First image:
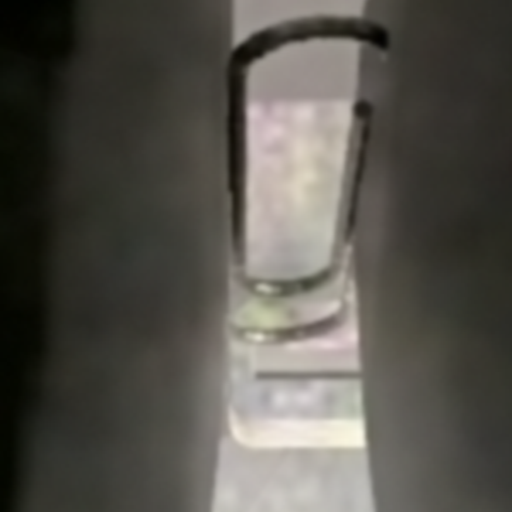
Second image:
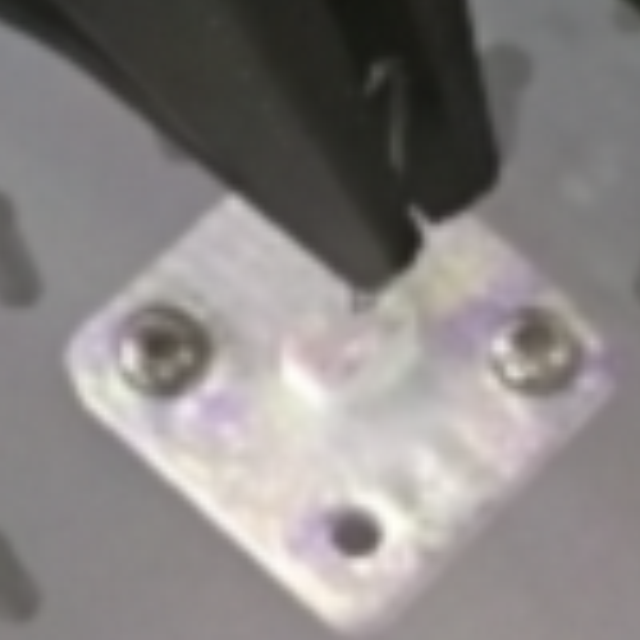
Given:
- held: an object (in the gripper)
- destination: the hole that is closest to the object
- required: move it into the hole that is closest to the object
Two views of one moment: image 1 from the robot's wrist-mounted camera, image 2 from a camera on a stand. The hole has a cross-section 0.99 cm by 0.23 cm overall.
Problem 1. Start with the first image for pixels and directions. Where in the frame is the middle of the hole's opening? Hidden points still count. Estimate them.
(338, 358)

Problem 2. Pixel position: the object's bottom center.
(283, 338)

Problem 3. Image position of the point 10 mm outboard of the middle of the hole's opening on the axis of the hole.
(347, 299)

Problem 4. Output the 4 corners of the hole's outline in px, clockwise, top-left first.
(253, 339), (422, 338), (424, 377), (252, 378)

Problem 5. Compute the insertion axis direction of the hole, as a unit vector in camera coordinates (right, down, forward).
[-0.06, 0.54, 0.84]

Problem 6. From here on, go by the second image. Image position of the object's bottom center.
(377, 297)

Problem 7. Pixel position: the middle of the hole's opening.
(349, 326)

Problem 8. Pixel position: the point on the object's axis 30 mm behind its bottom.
(379, 107)

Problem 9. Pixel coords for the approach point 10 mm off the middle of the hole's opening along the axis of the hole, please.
(348, 273)

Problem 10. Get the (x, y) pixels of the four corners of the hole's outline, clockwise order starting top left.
(303, 353), (376, 283), (394, 299), (321, 369)

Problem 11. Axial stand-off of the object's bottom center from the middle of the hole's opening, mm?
2 mm

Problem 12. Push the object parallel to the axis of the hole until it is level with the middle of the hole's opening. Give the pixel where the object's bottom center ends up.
(377, 307)

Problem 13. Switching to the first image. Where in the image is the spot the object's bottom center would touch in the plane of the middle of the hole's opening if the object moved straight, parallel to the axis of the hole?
(283, 349)

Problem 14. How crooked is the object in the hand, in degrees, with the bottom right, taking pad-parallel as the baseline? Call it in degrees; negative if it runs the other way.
0

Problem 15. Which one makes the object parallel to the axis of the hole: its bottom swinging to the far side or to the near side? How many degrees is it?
0 degrees

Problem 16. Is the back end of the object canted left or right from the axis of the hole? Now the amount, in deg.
right, 1 degree

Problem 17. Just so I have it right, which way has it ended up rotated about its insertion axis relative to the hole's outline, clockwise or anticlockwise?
Anticlockwise

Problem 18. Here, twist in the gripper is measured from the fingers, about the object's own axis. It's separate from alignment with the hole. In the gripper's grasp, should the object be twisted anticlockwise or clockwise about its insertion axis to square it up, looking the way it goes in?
Clockwise

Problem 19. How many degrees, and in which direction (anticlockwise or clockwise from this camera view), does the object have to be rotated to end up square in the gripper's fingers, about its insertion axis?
6°, clockwise

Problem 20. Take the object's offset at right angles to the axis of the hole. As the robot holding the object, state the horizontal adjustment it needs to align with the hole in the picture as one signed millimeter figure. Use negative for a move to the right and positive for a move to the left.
-3 mm
